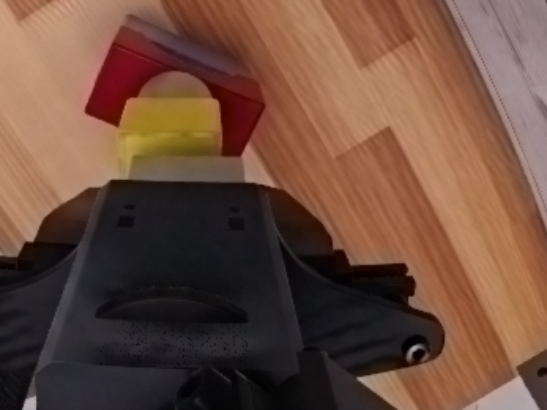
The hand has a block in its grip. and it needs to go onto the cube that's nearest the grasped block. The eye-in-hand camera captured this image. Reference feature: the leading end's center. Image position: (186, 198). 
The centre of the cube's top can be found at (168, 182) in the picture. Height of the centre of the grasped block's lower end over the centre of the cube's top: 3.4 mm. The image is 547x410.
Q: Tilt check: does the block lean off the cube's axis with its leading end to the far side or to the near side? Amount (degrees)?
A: 11.3° to the near side

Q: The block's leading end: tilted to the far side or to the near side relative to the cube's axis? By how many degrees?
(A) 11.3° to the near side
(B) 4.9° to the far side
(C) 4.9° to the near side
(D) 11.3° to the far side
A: A
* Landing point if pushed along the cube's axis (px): (186, 193)
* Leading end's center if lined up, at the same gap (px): (168, 187)
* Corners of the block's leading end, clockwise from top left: (131, 153), (243, 155), (237, 238), (134, 236)

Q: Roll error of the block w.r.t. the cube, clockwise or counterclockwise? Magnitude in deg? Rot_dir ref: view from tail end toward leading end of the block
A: 0.2° counterclockwise

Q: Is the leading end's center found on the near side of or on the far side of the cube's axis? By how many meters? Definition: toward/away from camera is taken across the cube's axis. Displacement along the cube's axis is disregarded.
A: 0.0031 m to the far side

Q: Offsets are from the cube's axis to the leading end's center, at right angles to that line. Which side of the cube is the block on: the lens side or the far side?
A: the far side
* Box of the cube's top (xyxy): [118, 131, 220, 228]
